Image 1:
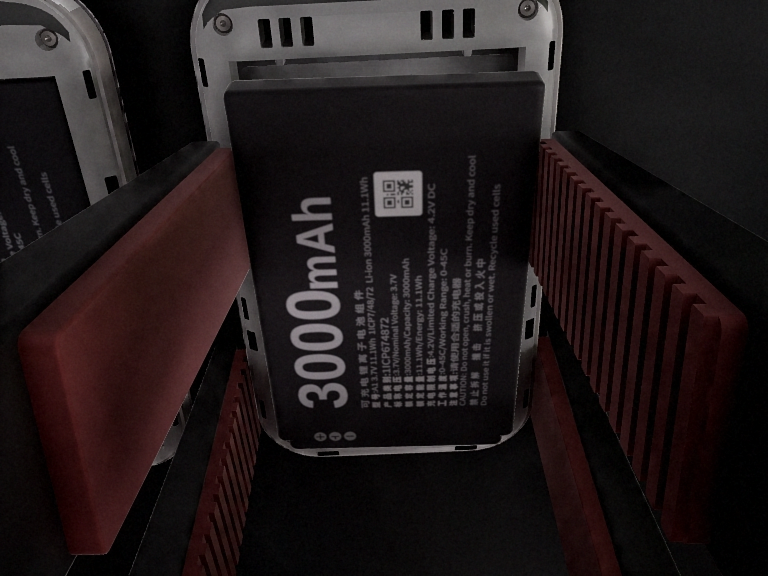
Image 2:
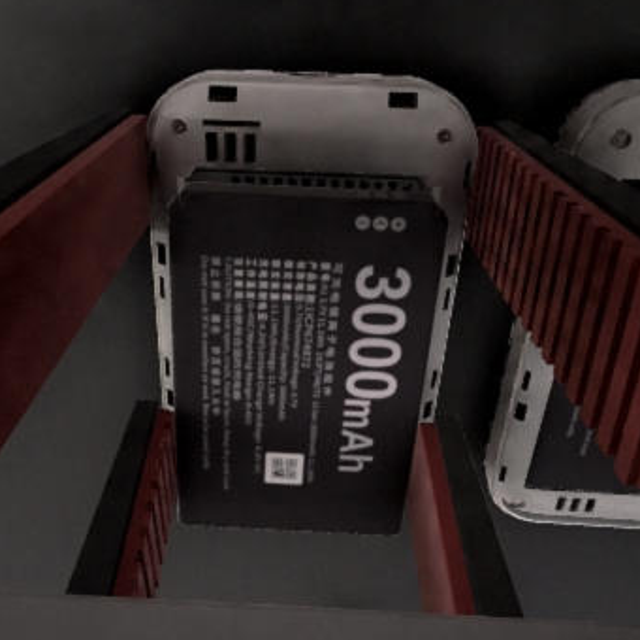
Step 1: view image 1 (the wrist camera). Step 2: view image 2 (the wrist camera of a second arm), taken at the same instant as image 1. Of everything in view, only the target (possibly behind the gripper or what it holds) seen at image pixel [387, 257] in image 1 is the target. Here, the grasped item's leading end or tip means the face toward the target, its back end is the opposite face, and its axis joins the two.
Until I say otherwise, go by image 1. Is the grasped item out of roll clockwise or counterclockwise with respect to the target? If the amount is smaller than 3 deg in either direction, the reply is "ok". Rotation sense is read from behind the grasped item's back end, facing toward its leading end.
ok
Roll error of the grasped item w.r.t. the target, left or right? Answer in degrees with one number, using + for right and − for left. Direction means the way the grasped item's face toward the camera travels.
1
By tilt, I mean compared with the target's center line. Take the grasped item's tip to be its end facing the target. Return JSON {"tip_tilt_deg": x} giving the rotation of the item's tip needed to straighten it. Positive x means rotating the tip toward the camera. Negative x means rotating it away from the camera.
{"tip_tilt_deg": -2}
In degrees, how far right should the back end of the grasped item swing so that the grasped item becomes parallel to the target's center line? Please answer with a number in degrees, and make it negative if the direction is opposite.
1
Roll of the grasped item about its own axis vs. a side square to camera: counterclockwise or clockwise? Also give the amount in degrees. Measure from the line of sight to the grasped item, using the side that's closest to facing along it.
counterclockwise, 1 deg
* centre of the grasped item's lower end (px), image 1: [390, 277]
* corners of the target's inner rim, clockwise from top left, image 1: [226, 59], [527, 43], [507, 406], [283, 416]
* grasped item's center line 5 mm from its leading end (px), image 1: [390, 292]
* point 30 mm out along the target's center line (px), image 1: [390, 350]
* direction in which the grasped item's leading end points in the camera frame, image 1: [0.00, -0.56, 0.83]
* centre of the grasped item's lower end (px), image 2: [298, 364]
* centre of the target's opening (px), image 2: [300, 342]
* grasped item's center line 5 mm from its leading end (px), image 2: [298, 380]
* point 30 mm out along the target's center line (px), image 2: [298, 450]
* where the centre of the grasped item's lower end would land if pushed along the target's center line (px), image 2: [298, 342]
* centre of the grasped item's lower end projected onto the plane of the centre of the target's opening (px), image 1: [389, 257]
